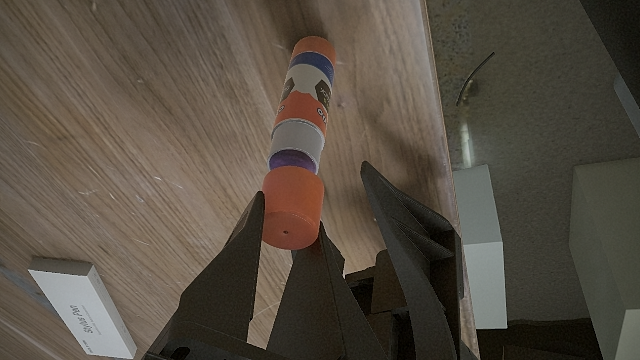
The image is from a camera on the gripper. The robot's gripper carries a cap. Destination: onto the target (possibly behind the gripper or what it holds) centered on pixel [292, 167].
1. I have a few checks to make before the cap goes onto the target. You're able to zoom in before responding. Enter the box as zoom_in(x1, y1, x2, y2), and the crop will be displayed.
zoom_in(210, 100, 360, 250)
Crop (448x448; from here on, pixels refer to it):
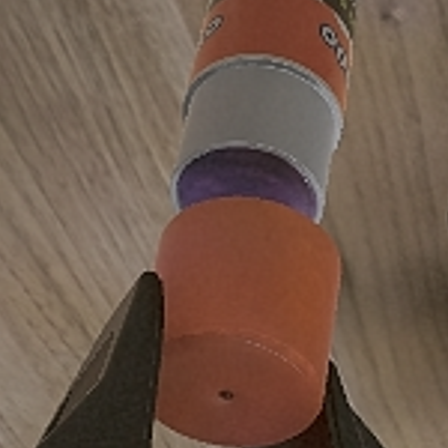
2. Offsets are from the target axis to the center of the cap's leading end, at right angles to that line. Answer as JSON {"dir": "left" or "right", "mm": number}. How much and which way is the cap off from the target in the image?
{"dir": "right", "mm": 2}
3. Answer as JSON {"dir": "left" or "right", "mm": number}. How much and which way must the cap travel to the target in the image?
{"dir": "left", "mm": 2}
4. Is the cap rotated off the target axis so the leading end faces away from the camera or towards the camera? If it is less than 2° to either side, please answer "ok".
ok
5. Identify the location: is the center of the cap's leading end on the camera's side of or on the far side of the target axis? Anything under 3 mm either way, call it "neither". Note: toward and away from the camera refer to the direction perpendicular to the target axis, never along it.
camera's side
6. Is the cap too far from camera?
No
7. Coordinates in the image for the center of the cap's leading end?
[249, 261]
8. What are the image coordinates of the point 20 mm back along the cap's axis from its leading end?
[230, 368]
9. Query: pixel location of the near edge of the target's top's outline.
[256, 144]
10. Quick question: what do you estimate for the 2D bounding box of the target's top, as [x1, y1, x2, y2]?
[168, 143, 323, 253]
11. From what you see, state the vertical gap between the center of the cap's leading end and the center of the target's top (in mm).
18 mm
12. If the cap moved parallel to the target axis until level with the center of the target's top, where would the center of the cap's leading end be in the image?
[265, 177]
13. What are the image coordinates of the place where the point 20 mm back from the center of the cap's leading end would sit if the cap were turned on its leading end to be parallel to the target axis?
[229, 366]
